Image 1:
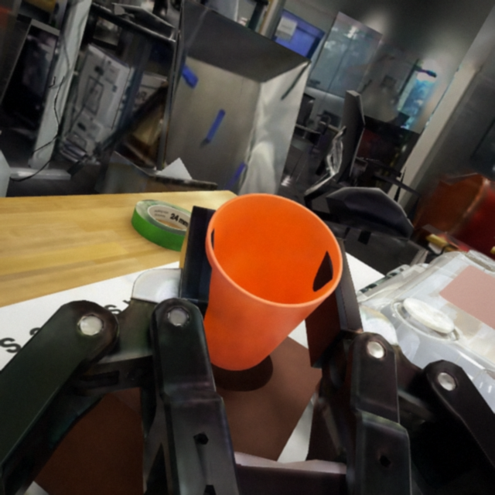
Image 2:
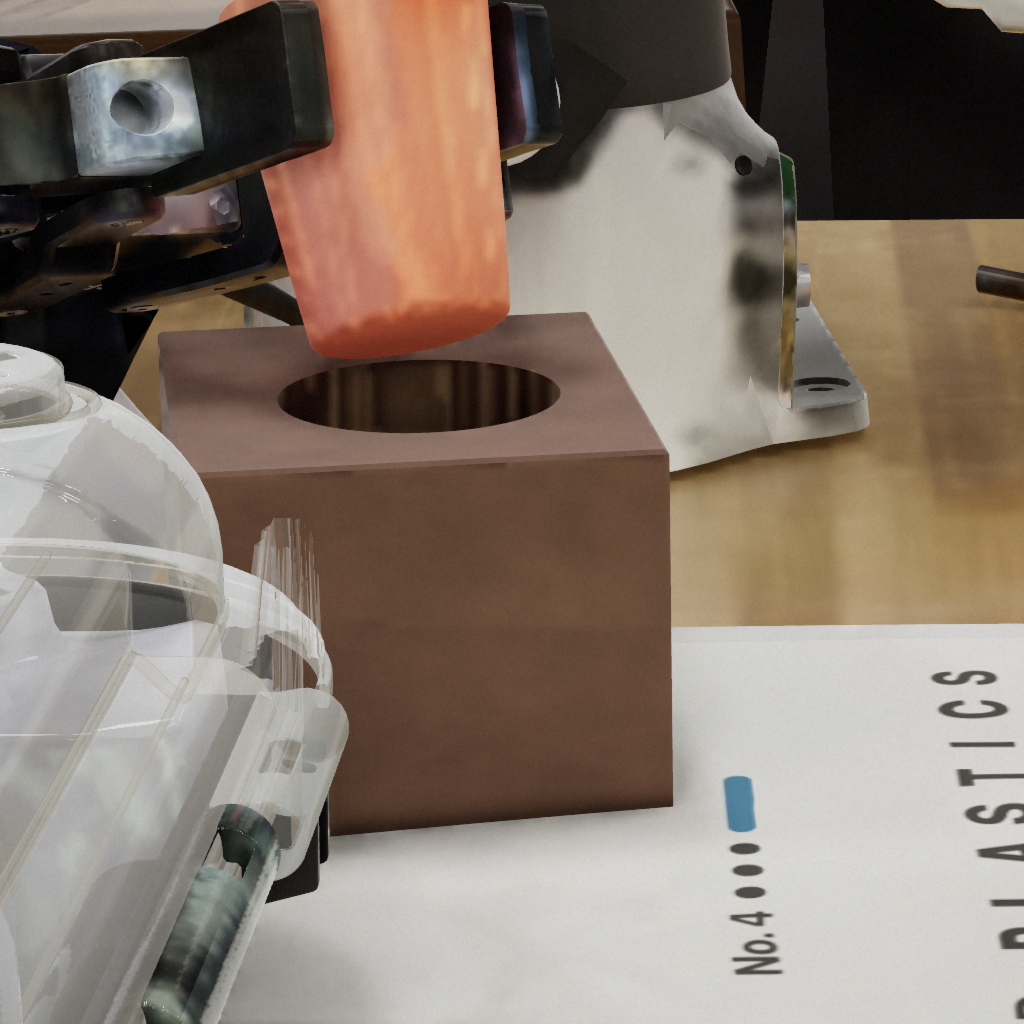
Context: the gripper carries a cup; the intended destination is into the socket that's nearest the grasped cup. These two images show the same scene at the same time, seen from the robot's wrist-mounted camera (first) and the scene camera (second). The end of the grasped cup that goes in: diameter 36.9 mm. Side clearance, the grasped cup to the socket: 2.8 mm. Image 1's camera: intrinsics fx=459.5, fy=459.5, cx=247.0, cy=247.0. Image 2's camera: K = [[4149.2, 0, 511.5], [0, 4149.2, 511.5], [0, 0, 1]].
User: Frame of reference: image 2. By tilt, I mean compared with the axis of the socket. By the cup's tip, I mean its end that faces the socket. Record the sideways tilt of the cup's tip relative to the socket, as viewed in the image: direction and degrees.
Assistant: Right, 8°
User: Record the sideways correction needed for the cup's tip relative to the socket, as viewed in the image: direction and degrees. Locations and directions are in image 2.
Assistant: Left, 8°
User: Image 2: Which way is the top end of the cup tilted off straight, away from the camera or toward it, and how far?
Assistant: Away from the camera, 25 degrees
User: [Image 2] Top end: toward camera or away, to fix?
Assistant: toward
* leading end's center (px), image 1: [232, 333]
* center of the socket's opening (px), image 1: [222, 349]
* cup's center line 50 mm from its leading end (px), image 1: [275, 249]
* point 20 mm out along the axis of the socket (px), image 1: [242, 307]
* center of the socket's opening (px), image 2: [419, 395]
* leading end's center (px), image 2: [411, 335]
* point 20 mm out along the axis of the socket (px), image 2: [415, 262]
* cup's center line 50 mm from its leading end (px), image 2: [353, 9]
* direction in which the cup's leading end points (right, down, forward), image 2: [0.18, 0.97, -0.15]
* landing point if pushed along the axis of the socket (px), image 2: [413, 394]
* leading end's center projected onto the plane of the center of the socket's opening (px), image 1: [223, 351]
